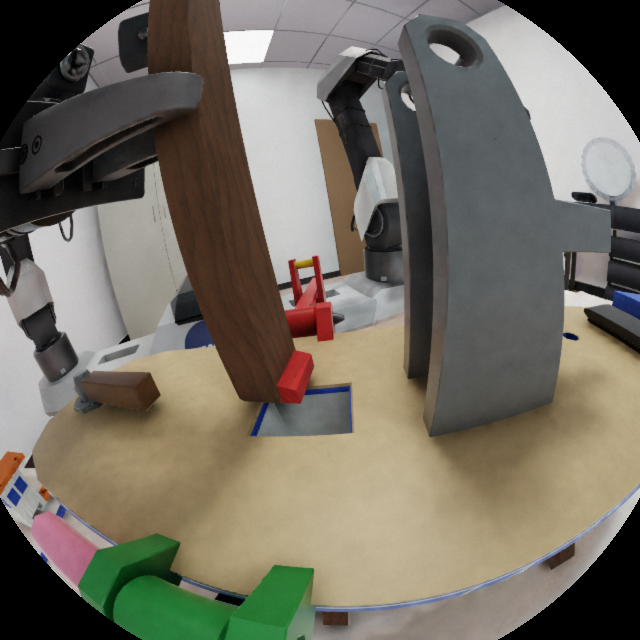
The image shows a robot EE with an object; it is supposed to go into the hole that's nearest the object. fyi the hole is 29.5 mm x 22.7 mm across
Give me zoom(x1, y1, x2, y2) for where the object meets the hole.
zoom(160, 170, 540, 550)
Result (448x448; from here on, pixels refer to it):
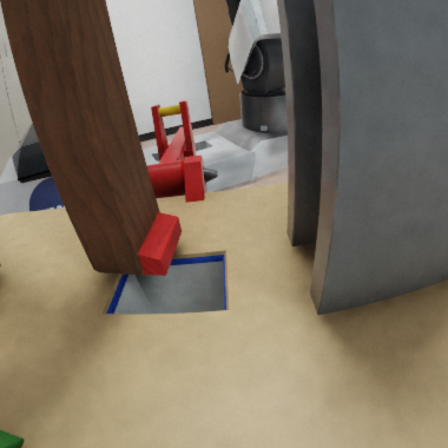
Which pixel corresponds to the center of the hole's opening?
[168, 281]
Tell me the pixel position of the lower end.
[141, 252]
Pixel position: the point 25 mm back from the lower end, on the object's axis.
[116, 180]
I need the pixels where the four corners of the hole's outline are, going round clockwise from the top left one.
[126, 258], [225, 251], [227, 309], [103, 313]
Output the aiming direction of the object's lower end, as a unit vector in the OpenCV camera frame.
[0.19, 0.88, 0.43]
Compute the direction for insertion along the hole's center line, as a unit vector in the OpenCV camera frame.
[0.16, 0.93, 0.34]
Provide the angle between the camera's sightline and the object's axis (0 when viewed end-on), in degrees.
53
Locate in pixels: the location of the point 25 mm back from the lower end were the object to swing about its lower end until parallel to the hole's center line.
[121, 176]
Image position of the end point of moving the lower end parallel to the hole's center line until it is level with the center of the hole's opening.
[143, 260]
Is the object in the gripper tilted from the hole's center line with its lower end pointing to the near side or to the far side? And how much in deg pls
5 deg to the far side
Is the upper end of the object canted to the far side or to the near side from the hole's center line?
near side
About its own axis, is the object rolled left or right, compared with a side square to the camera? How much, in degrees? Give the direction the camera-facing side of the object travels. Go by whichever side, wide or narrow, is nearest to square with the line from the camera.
32 deg left
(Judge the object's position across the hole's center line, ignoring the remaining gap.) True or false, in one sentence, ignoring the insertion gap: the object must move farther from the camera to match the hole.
False, it must not move farther from the camera.
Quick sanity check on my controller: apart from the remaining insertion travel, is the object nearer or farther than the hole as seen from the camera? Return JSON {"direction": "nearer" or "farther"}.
{"direction": "farther"}
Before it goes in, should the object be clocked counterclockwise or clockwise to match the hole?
counterclockwise
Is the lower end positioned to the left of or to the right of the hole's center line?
left
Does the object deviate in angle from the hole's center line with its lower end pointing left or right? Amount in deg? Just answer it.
3 deg right
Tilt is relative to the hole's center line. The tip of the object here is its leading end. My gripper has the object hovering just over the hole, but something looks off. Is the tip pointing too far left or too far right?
Too far right.
